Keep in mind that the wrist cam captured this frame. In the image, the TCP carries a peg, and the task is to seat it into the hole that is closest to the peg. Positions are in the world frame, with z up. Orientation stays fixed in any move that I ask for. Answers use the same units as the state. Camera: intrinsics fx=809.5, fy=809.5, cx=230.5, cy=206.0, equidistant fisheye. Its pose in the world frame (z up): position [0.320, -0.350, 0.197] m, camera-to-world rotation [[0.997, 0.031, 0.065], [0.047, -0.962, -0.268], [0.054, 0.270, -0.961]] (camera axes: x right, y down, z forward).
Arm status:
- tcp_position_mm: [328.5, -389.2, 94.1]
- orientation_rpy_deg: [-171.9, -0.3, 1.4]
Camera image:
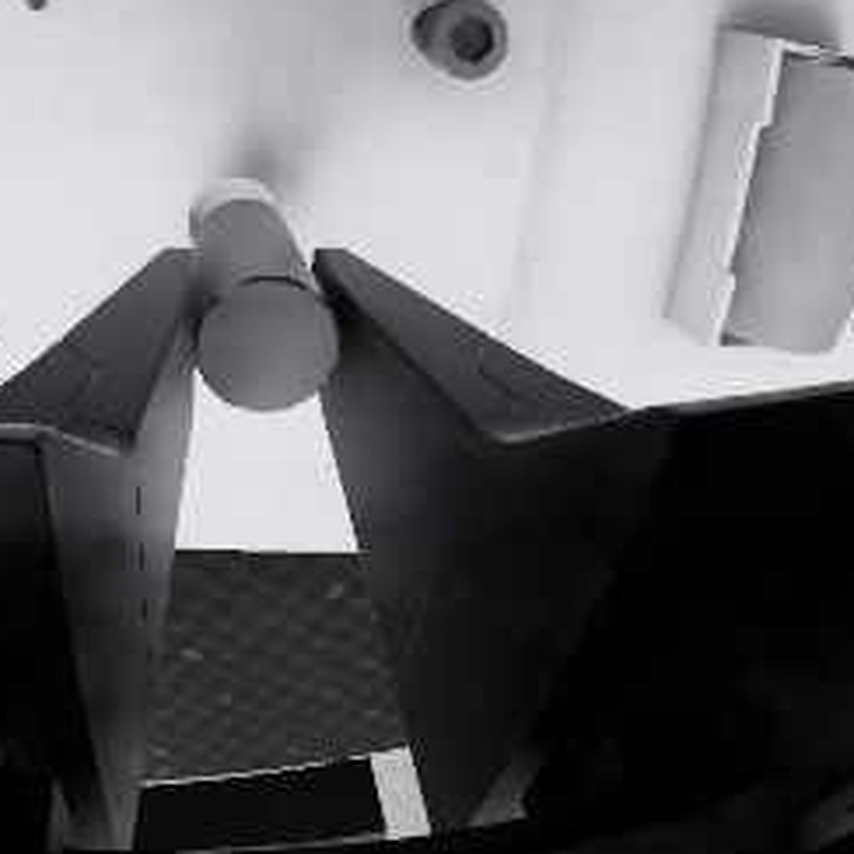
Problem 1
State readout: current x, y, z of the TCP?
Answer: [328.5, -389.2, 94.1]

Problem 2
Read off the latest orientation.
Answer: [-171.9, -0.3, 1.4]

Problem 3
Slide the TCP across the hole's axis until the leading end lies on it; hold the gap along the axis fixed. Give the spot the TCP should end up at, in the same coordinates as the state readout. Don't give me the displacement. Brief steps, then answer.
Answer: Now at [328.5, -389.2, 94.1]
Move by [-0.5, 0.4, 0.0]
x: 328.5 - 0.5 = 328.0
y: -389.2 + 0.4 = -388.8
z: 94.1 + 0.0 = 94.1
So: [328.0, -388.8, 94.1]

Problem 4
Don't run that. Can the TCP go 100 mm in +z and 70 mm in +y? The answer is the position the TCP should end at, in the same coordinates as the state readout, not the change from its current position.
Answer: [328.5, -319.2, 194.1]
